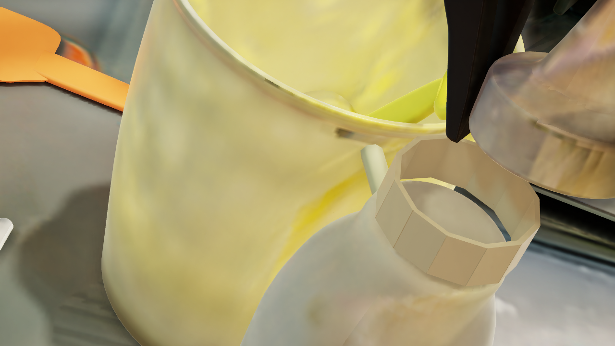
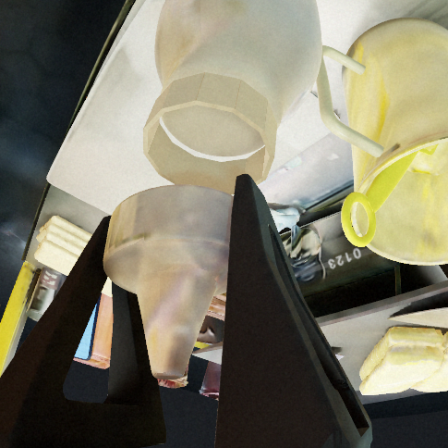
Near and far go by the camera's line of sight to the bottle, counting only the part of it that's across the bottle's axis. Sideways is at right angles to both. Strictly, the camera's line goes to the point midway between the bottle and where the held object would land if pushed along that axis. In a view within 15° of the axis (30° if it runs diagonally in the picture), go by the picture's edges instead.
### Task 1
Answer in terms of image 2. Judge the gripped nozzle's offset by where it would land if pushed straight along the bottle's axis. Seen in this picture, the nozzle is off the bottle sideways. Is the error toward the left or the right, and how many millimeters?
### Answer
Toward the left, 1.8 mm
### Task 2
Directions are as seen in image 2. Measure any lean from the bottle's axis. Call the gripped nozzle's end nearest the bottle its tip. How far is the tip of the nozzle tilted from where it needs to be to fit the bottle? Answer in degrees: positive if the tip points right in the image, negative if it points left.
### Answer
-9.8°
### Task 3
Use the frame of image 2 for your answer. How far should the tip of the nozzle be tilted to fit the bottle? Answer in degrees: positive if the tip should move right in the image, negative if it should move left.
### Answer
+9.8°
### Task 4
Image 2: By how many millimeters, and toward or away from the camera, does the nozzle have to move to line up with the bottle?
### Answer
17.5 mm toward the camera.
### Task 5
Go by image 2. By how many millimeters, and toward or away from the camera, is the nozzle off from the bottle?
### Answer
17.5 mm away from the camera.
